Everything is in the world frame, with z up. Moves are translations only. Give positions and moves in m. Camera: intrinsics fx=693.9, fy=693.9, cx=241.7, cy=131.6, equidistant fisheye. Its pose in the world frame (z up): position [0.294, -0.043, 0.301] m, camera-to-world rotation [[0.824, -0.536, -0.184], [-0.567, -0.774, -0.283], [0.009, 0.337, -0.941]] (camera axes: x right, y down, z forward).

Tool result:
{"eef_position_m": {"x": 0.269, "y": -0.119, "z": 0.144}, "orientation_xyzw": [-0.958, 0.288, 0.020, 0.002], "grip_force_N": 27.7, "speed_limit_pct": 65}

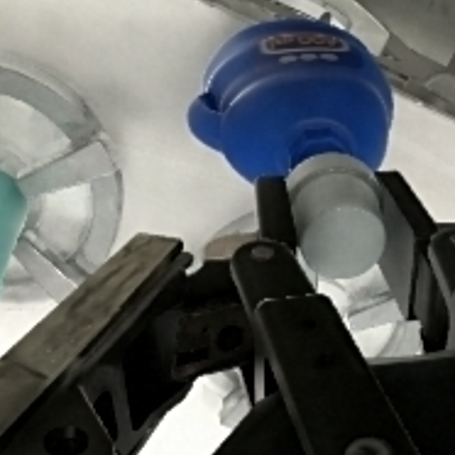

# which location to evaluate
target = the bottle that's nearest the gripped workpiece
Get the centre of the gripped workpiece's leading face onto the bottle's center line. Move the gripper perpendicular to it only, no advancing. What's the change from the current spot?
{"x": -0.001, "y": -0.006, "z": 0.000}
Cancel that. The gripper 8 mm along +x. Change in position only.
{"x": 0.008, "y": 0.000, "z": 0.000}
